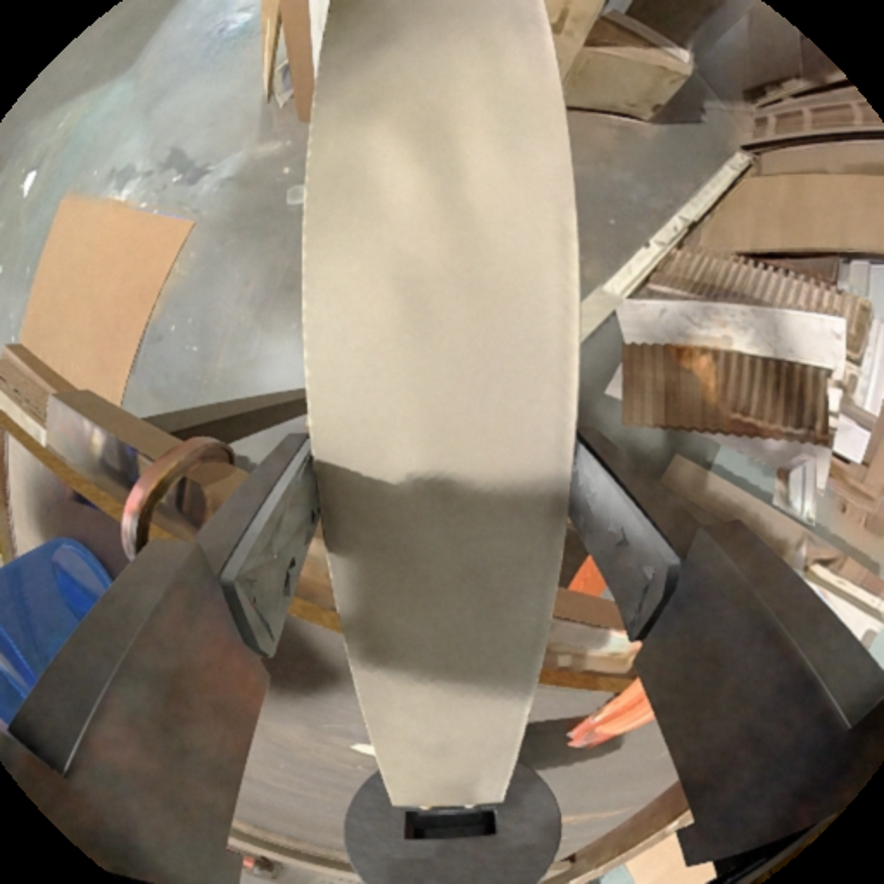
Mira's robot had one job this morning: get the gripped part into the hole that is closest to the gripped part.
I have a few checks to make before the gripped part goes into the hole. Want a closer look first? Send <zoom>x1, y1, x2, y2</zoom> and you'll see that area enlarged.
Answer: <zoom>250, 464, 670, 884</zoom>
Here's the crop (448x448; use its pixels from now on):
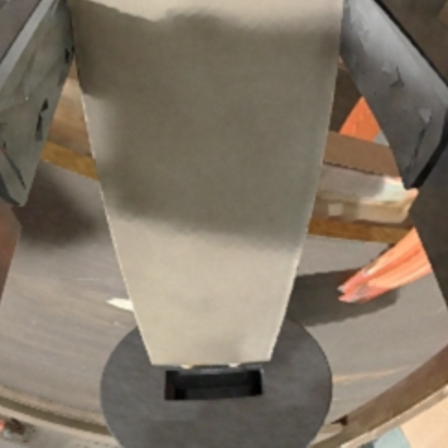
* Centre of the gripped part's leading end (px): [210, 360]
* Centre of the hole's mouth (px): [214, 383]
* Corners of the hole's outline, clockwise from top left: [165, 370], [261, 364], [265, 394], [164, 400]
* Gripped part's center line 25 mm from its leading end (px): [210, 340]
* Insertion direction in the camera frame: [0.09, 0.98, 0.19]
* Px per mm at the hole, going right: 2.0
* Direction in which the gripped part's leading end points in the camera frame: [0.01, 0.96, 0.26]
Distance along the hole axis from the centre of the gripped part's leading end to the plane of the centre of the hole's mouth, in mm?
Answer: Hard to tell at this size: probably 34 to 59 mm. A closer look would settle it.
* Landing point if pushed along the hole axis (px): [218, 391]
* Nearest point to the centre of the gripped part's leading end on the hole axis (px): [205, 351]
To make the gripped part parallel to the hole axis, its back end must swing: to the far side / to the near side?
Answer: Far side
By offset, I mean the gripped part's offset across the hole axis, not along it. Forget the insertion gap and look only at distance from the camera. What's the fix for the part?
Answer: Move it away from the camera.
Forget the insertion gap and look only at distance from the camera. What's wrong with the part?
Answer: Too close to the camera.
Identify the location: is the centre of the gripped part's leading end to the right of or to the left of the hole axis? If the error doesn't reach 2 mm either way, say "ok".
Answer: ok
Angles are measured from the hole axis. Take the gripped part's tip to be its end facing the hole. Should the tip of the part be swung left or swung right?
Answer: It should be swung right.
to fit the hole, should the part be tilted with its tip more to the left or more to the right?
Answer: right
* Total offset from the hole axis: 5.5 mm
